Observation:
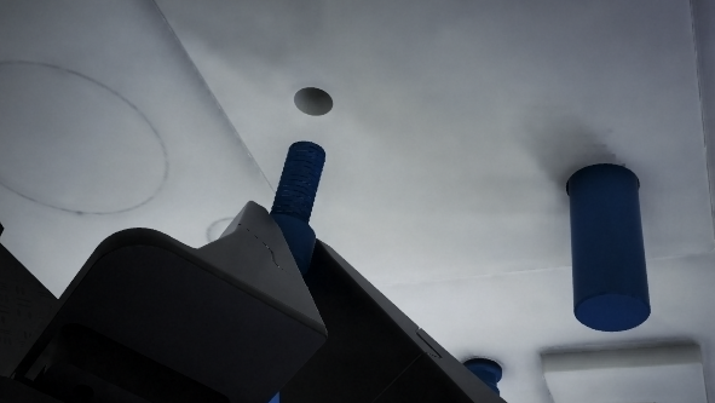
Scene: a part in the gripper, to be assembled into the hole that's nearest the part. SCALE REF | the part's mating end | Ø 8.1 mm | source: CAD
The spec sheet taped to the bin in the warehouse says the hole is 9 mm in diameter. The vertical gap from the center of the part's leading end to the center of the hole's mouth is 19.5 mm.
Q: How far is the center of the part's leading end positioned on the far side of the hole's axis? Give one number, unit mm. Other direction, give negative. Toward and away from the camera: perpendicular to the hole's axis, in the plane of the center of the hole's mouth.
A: -5
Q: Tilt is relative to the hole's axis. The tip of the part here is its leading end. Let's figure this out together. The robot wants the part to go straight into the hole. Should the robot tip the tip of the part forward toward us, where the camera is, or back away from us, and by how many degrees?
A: Back away from us, 6 degrees.
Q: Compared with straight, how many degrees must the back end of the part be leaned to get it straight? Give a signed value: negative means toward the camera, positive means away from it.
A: -6°
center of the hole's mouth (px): [313, 102]
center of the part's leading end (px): [307, 152]
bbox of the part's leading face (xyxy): [289, 140, 326, 163]
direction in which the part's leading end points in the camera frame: [0.20, -0.81, 0.55]
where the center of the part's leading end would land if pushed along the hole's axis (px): [320, 89]
